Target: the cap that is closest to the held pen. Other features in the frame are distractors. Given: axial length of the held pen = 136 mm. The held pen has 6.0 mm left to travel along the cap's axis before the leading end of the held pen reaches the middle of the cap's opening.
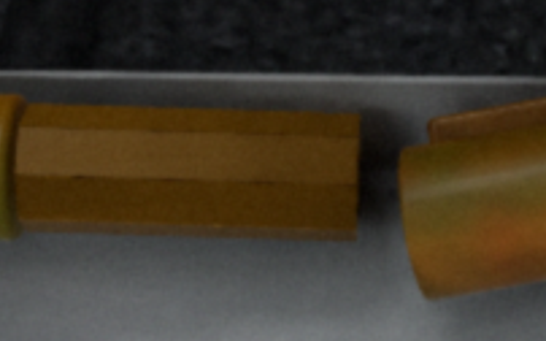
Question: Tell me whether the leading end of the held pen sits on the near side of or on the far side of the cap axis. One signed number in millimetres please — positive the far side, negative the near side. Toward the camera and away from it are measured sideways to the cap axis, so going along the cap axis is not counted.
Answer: 4.1
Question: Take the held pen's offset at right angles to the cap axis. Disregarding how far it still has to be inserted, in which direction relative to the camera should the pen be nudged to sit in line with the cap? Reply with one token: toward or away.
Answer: toward
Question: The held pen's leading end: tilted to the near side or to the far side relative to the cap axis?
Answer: Far side
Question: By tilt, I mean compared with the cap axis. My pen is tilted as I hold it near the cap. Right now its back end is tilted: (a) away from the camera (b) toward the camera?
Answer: b
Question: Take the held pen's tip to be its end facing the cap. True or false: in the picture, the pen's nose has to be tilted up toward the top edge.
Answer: True
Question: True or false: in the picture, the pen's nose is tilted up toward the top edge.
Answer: False
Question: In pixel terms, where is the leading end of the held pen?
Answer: (358, 177)
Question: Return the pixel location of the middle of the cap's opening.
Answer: (415, 224)
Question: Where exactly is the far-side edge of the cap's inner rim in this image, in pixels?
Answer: (426, 221)
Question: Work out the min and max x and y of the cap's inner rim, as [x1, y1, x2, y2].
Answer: [399, 155, 431, 293]
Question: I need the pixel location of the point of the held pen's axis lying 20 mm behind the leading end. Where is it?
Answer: (172, 172)
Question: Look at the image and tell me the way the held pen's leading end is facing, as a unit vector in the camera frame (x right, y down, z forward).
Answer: [1.00, 0.03, 0.00]
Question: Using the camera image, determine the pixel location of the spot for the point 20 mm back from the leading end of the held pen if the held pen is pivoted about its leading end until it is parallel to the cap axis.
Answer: (181, 207)
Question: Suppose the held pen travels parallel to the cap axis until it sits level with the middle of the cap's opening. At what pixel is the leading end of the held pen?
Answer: (413, 168)
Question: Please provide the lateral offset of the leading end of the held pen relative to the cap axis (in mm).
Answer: 7.2
